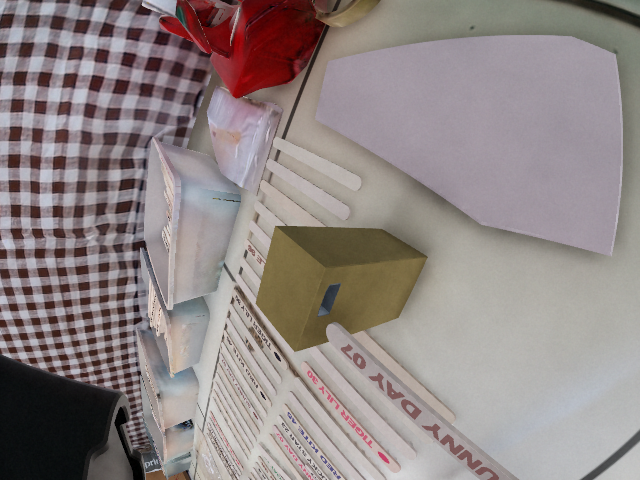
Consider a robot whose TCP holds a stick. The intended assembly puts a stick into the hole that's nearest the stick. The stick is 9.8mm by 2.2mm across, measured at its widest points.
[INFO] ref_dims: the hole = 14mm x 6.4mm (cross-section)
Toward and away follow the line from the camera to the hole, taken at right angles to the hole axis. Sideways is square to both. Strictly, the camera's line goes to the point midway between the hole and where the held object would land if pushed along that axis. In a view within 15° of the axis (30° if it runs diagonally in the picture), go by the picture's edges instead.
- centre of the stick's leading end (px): (328, 327)
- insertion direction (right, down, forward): [-0.60, -0.45, 0.66]

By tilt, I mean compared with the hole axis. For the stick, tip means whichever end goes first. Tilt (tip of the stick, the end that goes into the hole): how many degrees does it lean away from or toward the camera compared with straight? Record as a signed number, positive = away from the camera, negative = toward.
-3°

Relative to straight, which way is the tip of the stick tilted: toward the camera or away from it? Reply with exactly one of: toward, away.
toward
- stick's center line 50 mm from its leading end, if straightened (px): (431, 423)

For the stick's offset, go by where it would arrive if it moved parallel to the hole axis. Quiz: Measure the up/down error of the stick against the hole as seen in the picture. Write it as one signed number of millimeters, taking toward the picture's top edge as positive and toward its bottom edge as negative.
-7.4 mm

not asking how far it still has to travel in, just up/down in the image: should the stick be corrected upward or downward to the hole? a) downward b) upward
b

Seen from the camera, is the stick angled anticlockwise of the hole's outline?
Yes

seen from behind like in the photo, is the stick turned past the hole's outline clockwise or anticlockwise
anticlockwise

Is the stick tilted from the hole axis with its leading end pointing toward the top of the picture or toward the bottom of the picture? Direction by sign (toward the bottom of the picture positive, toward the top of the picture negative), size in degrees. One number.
0
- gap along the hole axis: 7.2 mm
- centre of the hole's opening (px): (328, 300)
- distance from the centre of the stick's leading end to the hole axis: 7.5 mm
